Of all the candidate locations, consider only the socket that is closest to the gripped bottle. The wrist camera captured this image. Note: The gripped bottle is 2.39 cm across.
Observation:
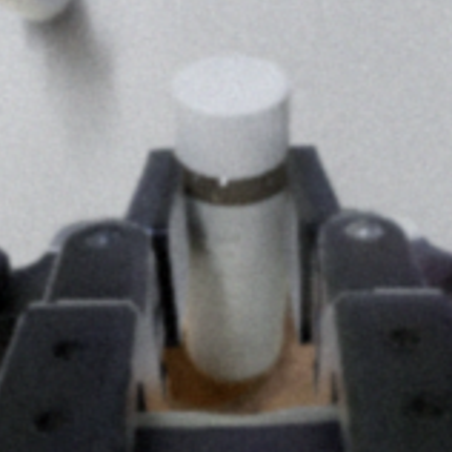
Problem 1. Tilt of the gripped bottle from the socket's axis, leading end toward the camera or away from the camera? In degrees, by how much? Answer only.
Away, 5 deg
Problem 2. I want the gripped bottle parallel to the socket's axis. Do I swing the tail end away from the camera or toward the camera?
Away
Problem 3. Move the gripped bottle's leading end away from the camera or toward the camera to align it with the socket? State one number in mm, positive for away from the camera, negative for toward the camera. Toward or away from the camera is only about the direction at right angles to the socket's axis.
-3.9
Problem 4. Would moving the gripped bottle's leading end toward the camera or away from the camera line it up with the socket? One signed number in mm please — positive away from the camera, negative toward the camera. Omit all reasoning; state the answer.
-3.9
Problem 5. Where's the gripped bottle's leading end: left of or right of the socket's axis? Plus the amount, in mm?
Right, 7.5 mm
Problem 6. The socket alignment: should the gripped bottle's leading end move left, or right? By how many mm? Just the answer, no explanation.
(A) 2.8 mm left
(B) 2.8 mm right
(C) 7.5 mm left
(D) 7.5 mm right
C
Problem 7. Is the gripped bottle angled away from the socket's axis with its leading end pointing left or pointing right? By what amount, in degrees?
Right, 2 deg
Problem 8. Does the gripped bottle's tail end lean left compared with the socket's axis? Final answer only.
Yes
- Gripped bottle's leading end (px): (234, 348)
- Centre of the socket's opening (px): (204, 364)
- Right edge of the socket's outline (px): (257, 365)
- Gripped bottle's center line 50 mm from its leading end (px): (232, 201)
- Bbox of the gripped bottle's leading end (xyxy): [188, 314, 279, 386]
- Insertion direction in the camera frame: [-0.01, 0.86, 0.51]
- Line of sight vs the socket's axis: 40 deg
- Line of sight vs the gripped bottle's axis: 36 deg
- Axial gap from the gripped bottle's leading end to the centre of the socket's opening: 2.0 mm
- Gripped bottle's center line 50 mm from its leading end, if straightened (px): (241, 187)
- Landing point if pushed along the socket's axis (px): (234, 353)
